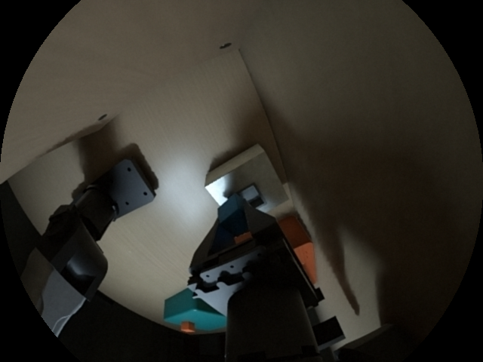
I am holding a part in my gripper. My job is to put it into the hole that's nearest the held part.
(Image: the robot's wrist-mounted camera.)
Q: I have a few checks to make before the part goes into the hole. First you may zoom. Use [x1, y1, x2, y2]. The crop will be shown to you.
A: [180, 160, 290, 270]
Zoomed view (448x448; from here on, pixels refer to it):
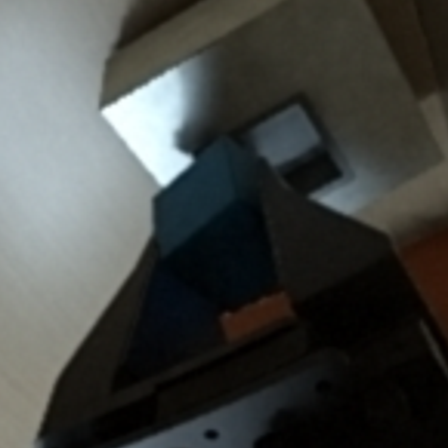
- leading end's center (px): (222, 193)
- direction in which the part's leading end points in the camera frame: [-0.14, -0.46, 0.87]
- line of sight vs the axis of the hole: 35°
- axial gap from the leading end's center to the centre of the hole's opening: 15 mm
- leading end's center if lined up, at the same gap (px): (284, 194)
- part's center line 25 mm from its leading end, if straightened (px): (232, 249)
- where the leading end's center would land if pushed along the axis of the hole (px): (218, 165)
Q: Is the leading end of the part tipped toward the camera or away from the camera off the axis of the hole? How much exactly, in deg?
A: toward, 1°
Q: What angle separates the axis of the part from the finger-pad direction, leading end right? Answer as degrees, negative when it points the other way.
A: 1
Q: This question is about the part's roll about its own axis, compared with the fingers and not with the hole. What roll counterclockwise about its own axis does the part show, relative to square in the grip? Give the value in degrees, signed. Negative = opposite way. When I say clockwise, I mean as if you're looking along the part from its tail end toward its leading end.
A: 14
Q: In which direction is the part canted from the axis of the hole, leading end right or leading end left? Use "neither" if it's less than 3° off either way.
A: neither
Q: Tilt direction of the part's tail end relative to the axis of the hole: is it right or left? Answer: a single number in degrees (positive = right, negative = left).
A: 0
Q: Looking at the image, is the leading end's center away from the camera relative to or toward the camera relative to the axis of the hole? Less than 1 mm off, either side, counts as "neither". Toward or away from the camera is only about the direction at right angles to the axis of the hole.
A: toward
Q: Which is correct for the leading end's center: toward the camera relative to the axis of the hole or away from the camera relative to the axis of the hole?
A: toward
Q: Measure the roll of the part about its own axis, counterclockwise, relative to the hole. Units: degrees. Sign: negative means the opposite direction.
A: 14
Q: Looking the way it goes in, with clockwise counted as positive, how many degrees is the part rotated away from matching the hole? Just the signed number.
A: -14
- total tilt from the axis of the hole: 1°
